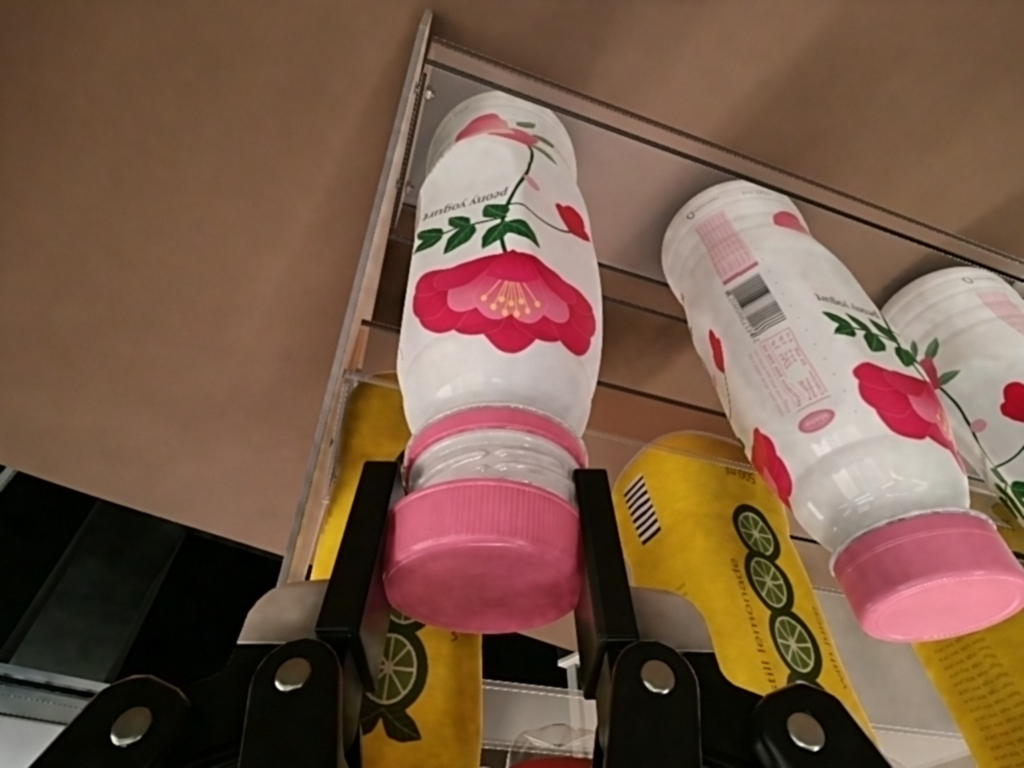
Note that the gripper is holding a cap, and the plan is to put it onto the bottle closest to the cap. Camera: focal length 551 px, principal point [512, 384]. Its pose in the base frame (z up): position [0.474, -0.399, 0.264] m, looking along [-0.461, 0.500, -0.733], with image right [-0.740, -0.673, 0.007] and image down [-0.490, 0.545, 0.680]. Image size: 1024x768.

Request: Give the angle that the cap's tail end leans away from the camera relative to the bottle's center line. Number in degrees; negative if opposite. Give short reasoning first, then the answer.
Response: If it were straight, the cap would be seen about 58° from end-on
It's seen about 60° from end-on
Its tail end leans 60 - 58 = 2° further from the camera, so its leading end points nearer to the camera
=> 2
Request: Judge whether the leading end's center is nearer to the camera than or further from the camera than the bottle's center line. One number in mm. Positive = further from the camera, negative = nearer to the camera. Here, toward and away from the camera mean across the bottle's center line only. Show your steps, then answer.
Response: Leading end at [485, 537], bottle at [495, 529]
Gap along the axis ≈ 2.4 mm
Pushed straight on, it lands at [486, 527]
Its miss has a component of 1.6 px nearer to the camera
Scale that way ≈ 2.68 px/mm
Offset = 1.6 / 2.68 = 0.6 mm
=> -0.6
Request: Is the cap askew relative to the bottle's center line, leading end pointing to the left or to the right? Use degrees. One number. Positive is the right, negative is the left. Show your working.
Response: Leading end at [485, 537]
10 mm back along its center line: [484, 584]
If it were straight, that would be at [484, 584]
The difference has a component of 0.4 px to the left
At about 5.27 px/mm, that's 0.4 / 5.27 = 0.1 mm
Its tail end leans asin(0.1 / 10) = 1° that way, so its leading end points to the right
=> 1
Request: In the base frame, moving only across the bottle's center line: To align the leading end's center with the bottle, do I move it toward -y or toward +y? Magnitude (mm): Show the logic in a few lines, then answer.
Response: Move to the right ≈ 1.8 mm, along [-0.77, -0.64, 0.00]
Move further from the camera ≈ 0.6 mm, along [-0.64, 0.77, 0.00]
y: 1.8 × -0.64 + 0.6 × 0.77 = -0.7 mm
=> -y, 0.7 mm
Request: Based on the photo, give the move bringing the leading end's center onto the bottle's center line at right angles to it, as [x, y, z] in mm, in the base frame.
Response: [-1.8, -0.7, 0.0]
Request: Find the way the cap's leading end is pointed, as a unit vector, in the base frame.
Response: [0.01, -0.02, -1.00]
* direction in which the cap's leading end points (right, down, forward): [0.00, -0.70, 0.72]
